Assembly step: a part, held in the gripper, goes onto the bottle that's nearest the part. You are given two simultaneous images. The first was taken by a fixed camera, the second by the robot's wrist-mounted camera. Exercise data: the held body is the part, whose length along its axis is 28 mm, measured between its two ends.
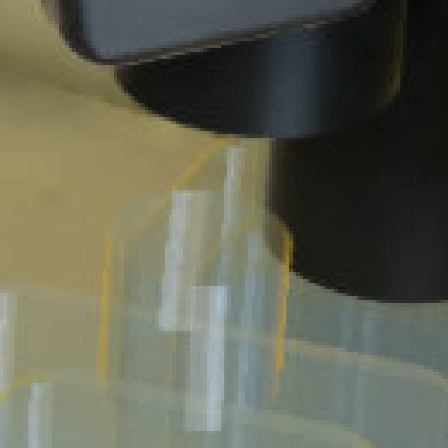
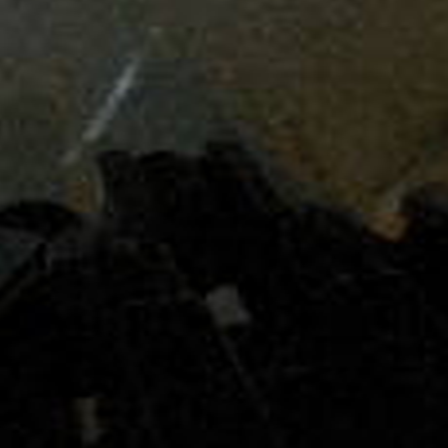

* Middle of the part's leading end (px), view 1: [255, 69]
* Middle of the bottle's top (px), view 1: [199, 237]
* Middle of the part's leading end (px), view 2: [158, 189]
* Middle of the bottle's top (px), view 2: [145, 148]
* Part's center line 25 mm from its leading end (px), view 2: [183, 259]
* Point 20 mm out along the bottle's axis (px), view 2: [159, 196]
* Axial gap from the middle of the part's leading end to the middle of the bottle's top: 12.2 mm
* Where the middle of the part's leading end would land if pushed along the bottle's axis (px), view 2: [150, 160]
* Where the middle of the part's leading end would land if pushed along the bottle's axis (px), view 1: [243, 225]
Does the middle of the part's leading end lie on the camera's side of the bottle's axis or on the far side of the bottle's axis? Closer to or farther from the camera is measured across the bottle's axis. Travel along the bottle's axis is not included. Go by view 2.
Far side
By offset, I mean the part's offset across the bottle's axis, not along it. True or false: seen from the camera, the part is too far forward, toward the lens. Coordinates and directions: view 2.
False
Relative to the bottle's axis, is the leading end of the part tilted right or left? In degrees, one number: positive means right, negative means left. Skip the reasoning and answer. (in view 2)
-2
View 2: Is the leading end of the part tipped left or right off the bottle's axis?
Left
